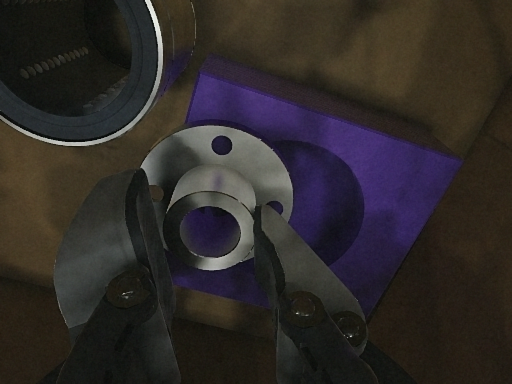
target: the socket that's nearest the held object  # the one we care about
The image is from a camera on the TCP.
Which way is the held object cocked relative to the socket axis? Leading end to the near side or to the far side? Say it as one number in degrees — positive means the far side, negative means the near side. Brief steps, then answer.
If it were straight, the held object would be seen about 27° from end-on
It's seen about 27° from end-on
Its tail end leans 27 - 27 = 0°
=> 0
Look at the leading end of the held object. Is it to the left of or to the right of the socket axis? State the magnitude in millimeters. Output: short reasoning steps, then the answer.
Leading end at (215, 193), socket at (284, 215)
Gap along the axis ≈ 1.2 mm
Pushed straight in, it lands at (216, 191)
Its miss has a component of 68.4 px left
Scale that way ≈ 2.72 px/mm
Offset = 68.4 / 2.72 = 25.1 mm
=> 25.1 mm left
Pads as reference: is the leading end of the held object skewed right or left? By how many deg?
1° left
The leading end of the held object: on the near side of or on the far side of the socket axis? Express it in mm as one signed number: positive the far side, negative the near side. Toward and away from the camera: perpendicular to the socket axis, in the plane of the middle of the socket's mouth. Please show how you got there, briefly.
Leading end at (215, 193), socket at (284, 215)
Gap along the axis ≈ 1.2 mm
Pushed straight in, it lands at (216, 191)
Its miss has a component of 24.1 px to the near side
Scale that way ≈ 2.39 px/mm
Offset = 24.1 / 2.39 = 10.1 mm
=> -10.1
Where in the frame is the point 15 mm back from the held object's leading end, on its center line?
(212, 214)
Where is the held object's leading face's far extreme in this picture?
(218, 256)
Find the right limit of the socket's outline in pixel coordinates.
(363, 215)
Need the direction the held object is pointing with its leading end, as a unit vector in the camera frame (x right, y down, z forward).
[-0.02, -0.45, 0.89]
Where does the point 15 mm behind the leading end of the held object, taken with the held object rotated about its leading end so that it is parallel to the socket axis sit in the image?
(212, 214)
